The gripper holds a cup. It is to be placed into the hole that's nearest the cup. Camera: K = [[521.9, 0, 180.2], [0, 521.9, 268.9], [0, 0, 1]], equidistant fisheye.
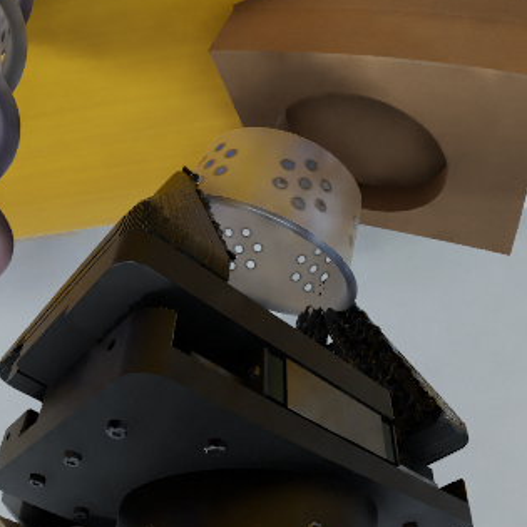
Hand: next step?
Move the cup 23.2 mm right and 6.4 mm closer to the camera. Then slide it straight in.
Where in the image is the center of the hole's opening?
x=359, y=158
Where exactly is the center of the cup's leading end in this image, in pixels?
x=283, y=181
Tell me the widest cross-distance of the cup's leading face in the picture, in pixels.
163
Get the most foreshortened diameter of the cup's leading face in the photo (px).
89
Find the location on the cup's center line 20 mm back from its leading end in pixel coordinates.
x=265, y=225
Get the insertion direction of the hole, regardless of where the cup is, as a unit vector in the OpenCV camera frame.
[0.41, -0.86, 0.31]
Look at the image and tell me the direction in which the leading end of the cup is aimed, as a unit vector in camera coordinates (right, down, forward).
[0.40, -0.85, 0.34]
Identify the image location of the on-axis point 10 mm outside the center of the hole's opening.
x=352, y=179
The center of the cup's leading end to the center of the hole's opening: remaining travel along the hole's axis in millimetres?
17.3 mm
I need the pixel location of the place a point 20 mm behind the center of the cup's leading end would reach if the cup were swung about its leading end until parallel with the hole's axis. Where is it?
x=264, y=226
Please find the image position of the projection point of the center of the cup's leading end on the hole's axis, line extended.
x=347, y=195
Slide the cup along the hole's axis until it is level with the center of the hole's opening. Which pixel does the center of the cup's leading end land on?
x=298, y=145
